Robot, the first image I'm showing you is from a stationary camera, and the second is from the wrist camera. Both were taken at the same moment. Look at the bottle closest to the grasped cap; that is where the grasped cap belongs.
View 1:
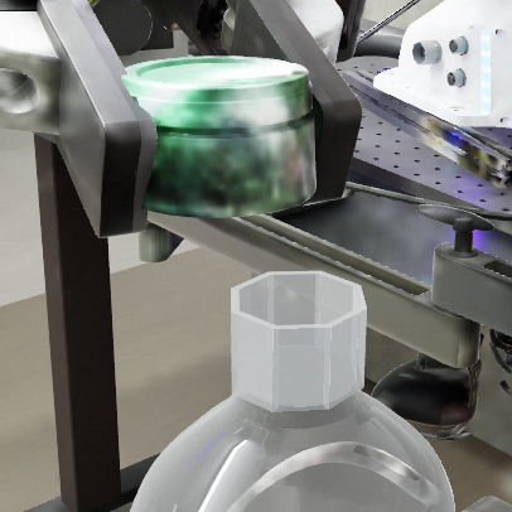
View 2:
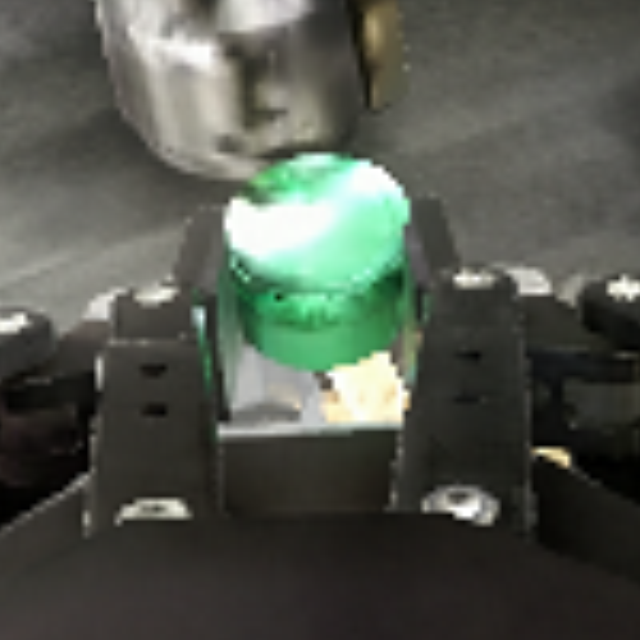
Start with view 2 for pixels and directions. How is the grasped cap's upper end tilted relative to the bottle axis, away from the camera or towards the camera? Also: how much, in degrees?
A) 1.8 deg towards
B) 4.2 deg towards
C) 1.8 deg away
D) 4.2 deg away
B
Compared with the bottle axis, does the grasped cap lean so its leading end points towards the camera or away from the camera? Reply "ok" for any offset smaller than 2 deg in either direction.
Away
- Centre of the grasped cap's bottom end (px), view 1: (222, 190)
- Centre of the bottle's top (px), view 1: (298, 297)
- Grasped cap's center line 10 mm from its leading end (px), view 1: (219, 131)
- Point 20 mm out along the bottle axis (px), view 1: (299, 193)
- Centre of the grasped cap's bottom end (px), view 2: (322, 301)
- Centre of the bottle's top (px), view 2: (254, 394)
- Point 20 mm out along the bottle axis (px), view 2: (241, 320)
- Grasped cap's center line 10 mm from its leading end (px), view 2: (318, 261)
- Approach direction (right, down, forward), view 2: [0.08, 0.67, 0.73]
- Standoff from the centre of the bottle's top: 22.7 mm
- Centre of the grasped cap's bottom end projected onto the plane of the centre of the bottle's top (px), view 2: (330, 386)
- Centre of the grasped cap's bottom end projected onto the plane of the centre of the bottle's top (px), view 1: (224, 314)
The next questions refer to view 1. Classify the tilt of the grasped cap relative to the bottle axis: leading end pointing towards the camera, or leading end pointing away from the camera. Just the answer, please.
Towards
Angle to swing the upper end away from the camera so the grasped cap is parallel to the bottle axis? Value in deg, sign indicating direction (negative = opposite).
-3.9
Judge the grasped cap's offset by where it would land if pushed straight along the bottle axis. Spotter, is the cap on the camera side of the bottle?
Yes
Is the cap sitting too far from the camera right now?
No
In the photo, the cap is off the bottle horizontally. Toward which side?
The left side
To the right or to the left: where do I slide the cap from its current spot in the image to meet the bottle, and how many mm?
To the right, 12.7 mm
